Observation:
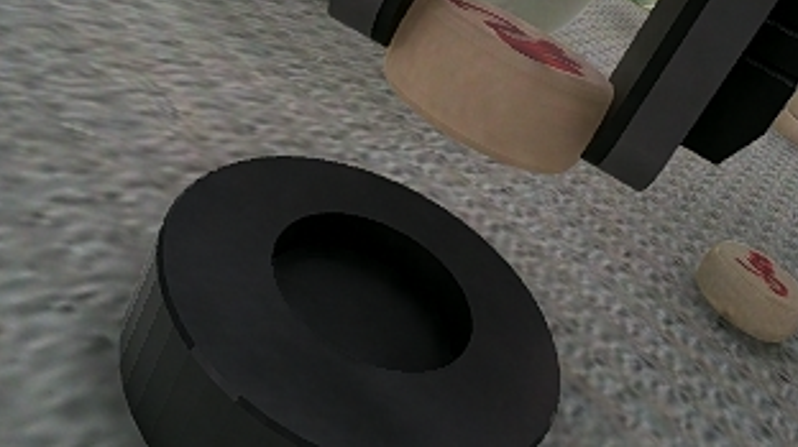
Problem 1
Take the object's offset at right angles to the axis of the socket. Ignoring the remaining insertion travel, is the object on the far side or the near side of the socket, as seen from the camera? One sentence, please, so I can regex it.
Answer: It is on the near side.

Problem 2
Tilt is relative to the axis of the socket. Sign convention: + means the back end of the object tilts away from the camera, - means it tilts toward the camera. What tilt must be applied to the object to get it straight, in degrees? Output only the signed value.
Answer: -6

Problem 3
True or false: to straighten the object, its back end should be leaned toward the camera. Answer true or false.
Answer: true

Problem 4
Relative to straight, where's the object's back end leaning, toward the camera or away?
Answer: It's leaning away from the camera.
